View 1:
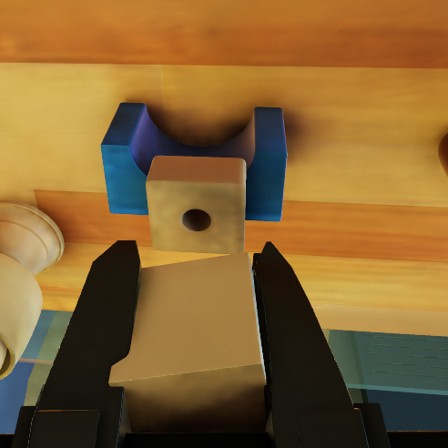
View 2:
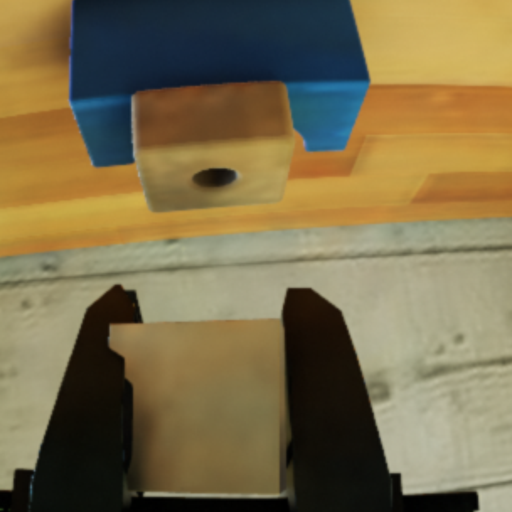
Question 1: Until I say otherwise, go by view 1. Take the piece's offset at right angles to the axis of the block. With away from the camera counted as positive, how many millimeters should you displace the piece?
2.2 mm

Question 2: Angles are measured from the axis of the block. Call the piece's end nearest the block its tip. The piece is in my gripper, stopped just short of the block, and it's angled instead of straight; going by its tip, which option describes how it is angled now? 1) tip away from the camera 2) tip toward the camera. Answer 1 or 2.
1

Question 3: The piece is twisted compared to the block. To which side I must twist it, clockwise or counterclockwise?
Clockwise

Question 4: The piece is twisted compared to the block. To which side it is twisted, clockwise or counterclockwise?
Counterclockwise

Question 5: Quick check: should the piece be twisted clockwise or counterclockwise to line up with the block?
clockwise

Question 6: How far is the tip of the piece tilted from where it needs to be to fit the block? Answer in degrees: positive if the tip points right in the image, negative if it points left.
-5.1°

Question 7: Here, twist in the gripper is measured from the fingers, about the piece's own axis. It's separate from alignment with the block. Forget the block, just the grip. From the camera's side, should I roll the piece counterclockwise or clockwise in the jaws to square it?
clockwise

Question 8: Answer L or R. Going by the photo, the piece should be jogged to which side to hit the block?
L

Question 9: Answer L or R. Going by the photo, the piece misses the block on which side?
R
